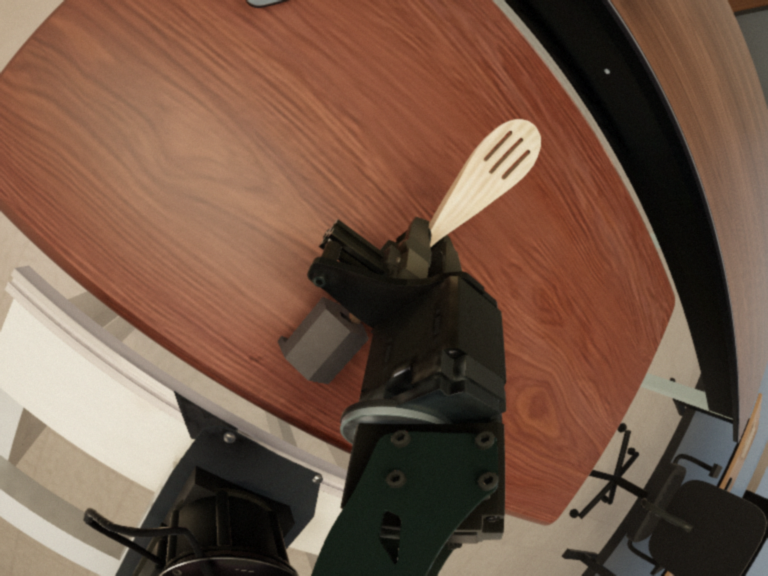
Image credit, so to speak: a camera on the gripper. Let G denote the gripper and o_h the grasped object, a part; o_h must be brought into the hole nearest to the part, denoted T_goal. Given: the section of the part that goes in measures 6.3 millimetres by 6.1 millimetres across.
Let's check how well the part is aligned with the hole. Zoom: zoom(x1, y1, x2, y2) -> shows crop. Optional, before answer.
zoom(310, 260, 410, 360)
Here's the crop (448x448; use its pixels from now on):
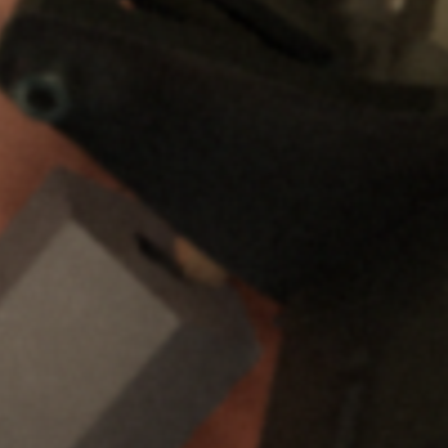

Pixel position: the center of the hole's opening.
(160, 257)

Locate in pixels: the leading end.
(194, 266)

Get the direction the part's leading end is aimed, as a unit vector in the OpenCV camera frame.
[-0.63, 0.67, 0.40]

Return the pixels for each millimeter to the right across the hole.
7.8

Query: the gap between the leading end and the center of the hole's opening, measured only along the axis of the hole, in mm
1

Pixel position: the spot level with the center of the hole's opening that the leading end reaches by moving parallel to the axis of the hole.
(189, 272)

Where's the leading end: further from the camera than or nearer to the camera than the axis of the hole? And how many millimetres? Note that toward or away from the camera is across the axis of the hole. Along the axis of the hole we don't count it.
Can't tell exactly from this view: somewhere between 0 mm and 10 mm further. I'd look again from closer, or from another side.

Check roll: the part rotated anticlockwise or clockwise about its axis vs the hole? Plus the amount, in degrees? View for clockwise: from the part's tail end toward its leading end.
Hard to tell from this view: probably between 7 degrees clockwise and 37 degrees anticlockwise. I'd look again from closer, or from another side.

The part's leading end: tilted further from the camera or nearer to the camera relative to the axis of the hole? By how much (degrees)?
16 degrees further

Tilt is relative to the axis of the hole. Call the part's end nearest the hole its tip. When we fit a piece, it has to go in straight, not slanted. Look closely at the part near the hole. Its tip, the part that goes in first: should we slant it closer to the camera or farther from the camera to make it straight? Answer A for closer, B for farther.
A

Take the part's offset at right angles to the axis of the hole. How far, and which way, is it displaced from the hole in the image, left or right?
4 mm right

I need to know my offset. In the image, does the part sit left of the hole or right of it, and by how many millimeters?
Right of it, 4 mm
